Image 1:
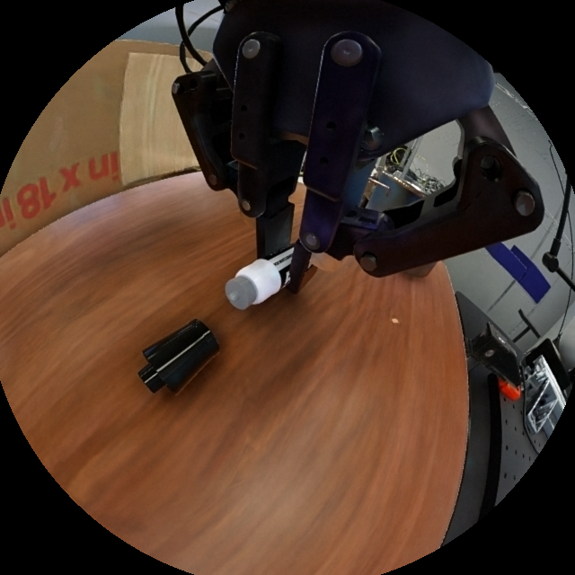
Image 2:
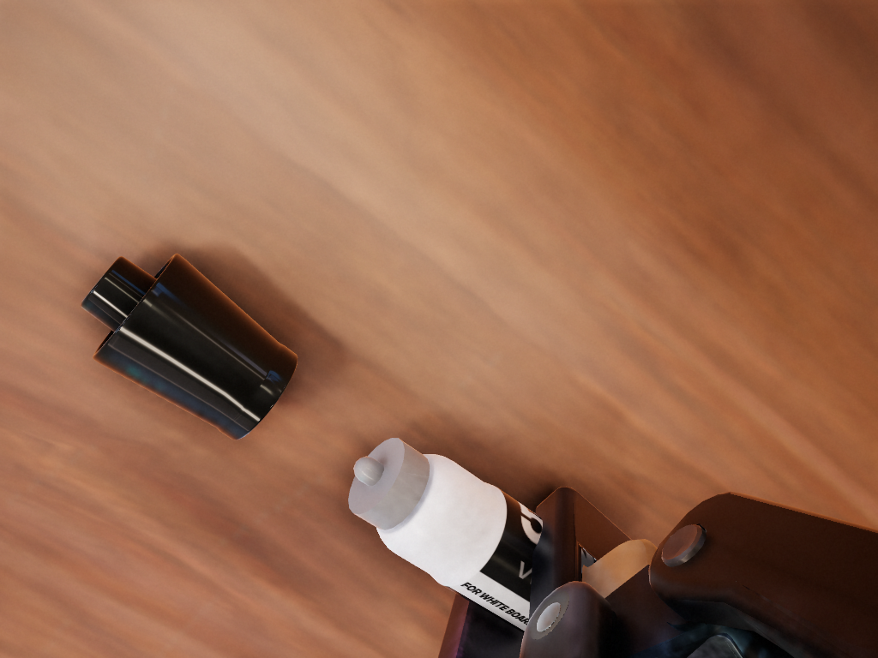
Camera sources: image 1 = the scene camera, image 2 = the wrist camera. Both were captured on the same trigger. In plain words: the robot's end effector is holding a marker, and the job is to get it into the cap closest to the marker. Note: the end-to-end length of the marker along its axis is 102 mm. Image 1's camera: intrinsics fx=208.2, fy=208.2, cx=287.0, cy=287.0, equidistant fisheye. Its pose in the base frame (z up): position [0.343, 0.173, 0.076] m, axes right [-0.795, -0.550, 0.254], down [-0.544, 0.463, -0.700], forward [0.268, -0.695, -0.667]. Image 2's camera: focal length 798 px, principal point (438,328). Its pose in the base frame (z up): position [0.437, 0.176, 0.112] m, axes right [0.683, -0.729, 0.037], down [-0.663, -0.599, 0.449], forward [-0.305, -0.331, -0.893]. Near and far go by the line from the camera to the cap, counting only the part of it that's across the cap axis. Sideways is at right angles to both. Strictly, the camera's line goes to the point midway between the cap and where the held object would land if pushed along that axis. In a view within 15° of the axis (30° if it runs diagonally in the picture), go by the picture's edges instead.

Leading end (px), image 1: (229,299)
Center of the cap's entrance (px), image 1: (205,335)
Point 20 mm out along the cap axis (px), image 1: (242,307)
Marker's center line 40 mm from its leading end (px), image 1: (285,264)
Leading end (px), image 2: (356,462)
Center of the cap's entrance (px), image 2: (265,397)
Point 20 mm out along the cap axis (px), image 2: (367,469)
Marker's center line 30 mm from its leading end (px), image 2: (498,553)
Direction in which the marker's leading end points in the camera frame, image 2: [-0.73, -0.56, -0.40]
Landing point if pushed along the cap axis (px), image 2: (273,403)
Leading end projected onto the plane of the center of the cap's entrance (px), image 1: (199,321)

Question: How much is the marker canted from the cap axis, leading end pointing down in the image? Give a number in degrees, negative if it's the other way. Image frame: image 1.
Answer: -1.8

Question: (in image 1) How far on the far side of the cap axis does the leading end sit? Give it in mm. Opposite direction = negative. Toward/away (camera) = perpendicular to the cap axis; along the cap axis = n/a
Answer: -3.5

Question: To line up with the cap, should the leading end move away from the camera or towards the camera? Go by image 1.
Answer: Away

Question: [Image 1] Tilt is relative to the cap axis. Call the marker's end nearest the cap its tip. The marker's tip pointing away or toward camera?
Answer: toward

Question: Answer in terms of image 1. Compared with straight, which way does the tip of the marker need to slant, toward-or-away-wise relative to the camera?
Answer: Away from the camera

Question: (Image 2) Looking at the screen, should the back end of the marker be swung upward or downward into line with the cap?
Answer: downward

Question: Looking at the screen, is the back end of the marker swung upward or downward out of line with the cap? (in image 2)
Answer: upward

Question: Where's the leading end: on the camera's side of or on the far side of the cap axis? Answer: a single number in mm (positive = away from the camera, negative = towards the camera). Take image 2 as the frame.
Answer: -6.6

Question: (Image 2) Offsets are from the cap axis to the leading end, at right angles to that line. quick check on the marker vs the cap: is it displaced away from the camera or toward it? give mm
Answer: toward the camera, 6.6 mm
